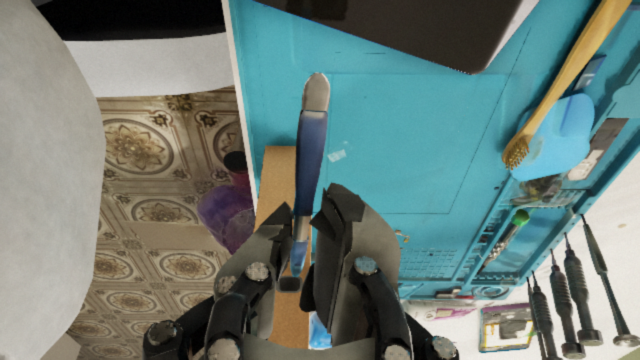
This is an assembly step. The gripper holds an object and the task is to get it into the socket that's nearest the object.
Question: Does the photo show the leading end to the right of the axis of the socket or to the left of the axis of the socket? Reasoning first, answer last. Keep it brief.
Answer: Leading end at [295, 275], socket at [289, 284]
Gap along the axis ≈ 7.3 mm
Pushed straight in, it lands at [295, 281]
Its miss has a component of 6.6 px right
Scale that way ≈ 1.71 px/mm
Offset = 6.6 / 1.71 = 3.9 mm
=> right

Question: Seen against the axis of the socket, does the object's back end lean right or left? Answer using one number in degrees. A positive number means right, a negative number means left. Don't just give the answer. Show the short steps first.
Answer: Leading end at [295, 275]
50 mm back along its center line: [300, 236]
If it were straight, that would be at [293, 225]
The difference has a component of 5.8 px right
At about 2.09 px/mm, that's 5.8 / 2.09 = 2.8 mm
Its back end leans asin(2.8 / 50) = 3° that way, so its leading end points left
=> 3

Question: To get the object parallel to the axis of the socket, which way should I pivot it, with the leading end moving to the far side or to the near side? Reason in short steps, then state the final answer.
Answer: If it were straight, the object would be seen about 28° from end-on
It's seen about 21° from end-on
Its back end leans 28 - 21 = 7° to the near side, so its leading end points to the far side
=> near side

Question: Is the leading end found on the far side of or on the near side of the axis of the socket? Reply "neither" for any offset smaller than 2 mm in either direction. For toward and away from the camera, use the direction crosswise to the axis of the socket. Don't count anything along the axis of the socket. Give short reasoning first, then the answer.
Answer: Leading end at [295, 275], socket at [289, 284]
Gap along the axis ≈ 7.3 mm
Pushed straight in, it lands at [295, 281]
Its miss has a component of 1.8 px to the far side
Scale that way ≈ 1.56 px/mm
Offset = 1.8 / 1.56 = 1.2 mm
=> neither
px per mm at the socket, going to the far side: 1.6
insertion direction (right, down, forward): [-0.03, 0.66, 0.75]
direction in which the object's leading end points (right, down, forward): [-0.09, 0.57, 0.82]
